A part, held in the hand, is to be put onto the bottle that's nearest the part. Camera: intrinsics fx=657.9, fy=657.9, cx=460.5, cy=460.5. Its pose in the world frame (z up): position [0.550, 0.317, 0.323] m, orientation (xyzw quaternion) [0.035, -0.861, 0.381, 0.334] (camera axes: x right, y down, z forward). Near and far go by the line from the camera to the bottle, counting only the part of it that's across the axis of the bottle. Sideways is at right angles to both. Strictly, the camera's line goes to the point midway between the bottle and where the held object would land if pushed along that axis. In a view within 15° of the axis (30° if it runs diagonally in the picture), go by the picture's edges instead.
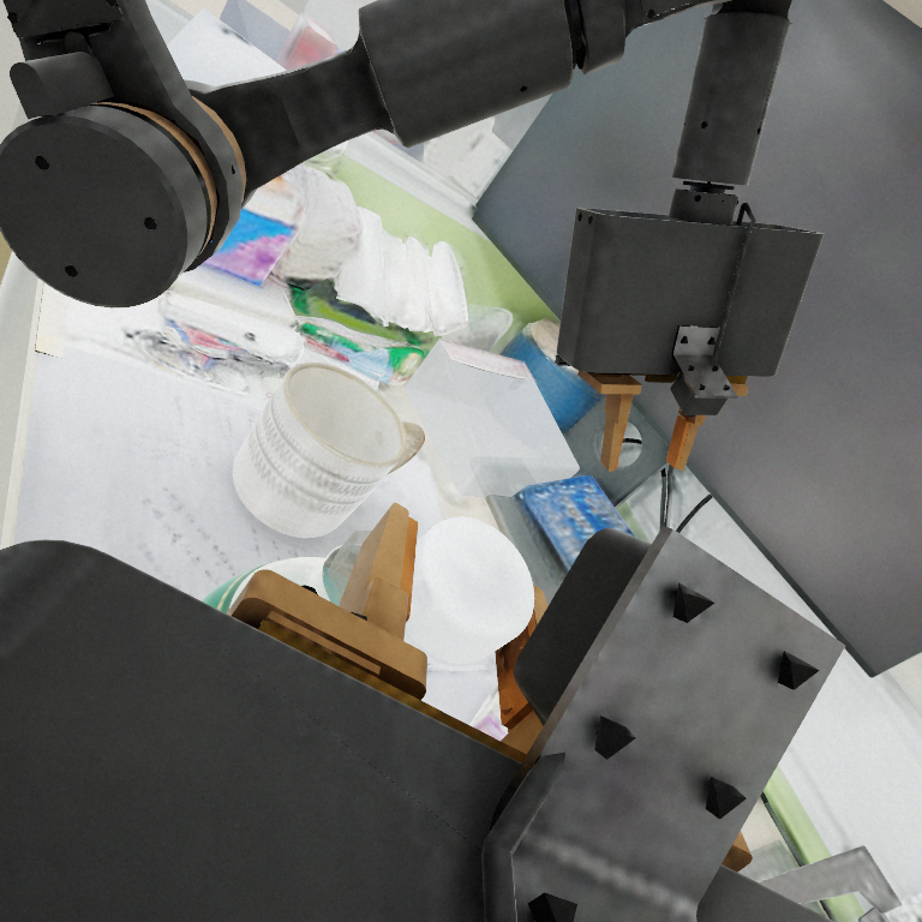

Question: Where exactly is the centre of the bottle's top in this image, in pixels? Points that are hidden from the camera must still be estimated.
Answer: (388, 569)
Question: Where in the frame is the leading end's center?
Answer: (443, 603)
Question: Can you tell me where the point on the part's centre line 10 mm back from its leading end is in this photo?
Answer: (467, 586)
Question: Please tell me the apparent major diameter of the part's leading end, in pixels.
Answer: 135 px
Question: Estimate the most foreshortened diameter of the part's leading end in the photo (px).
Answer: 103 px
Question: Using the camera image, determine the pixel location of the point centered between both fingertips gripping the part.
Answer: (455, 568)
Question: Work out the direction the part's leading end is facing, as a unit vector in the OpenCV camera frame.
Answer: [-0.54, 0.53, 0.65]
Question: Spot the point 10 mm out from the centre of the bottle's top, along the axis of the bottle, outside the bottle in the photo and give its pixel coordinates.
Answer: (411, 546)
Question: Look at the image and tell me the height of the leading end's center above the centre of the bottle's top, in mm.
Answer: 8.6 mm
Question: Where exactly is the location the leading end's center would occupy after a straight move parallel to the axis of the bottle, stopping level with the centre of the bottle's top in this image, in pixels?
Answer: (421, 623)
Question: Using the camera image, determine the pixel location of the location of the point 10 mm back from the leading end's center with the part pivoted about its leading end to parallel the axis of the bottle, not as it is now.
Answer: (470, 580)
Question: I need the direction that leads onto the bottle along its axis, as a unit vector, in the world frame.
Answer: [0.00, 0.00, -1.00]
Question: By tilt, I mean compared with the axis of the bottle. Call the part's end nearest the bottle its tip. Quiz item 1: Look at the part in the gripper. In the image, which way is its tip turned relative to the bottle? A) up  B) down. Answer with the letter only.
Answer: A
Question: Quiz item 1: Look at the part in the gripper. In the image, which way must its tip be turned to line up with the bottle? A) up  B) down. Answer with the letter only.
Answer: B
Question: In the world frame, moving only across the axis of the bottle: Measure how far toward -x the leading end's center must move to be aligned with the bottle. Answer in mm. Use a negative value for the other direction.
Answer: -7.7
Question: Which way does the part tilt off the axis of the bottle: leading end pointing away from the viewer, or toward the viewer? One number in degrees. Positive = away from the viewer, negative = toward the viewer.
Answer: +11
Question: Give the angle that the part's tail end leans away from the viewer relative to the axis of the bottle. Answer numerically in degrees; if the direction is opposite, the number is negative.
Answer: -11
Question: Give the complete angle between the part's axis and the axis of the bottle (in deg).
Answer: 12 degrees
